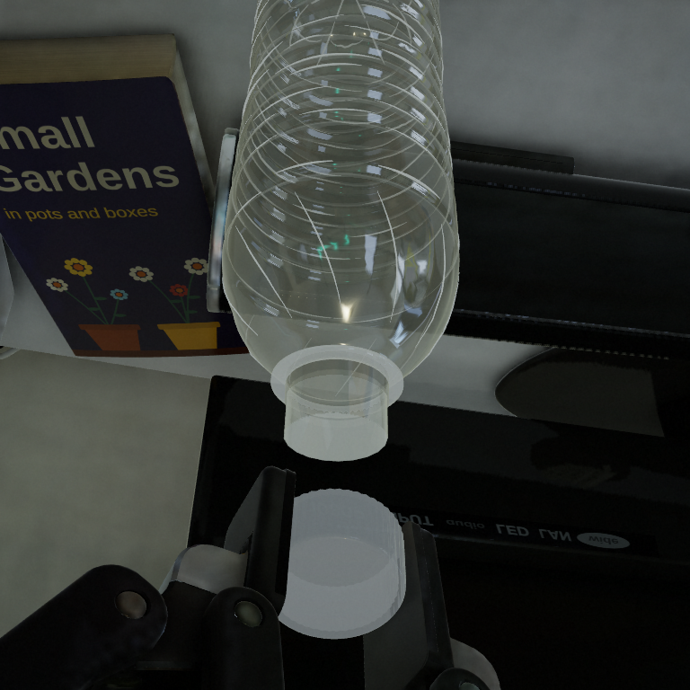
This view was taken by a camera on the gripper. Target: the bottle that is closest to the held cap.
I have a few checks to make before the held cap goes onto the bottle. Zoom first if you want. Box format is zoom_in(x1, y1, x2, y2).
zoom_in(160, 380, 470, 690)
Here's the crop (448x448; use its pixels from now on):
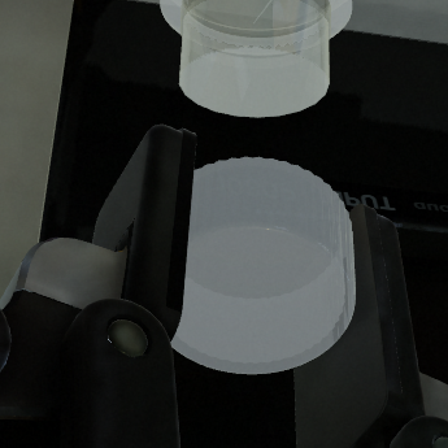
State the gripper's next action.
Tilt the held cap's tail end 27 degrees to the far side, pivoting on its leading end. Shift the held cap 2.0 mm to the far side. Then guide it straight on.
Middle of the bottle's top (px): (253,84)
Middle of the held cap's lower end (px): (252,234)
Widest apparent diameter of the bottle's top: 150 px
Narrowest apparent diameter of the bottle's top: 70 px
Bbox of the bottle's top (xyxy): [178, 47, 329, 117]
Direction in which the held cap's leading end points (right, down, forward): [0.01, -0.48, 0.88]
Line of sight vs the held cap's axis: 43 degrees
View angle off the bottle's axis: 62 degrees
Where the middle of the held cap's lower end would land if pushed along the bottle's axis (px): (256,78)
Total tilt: 27 degrees
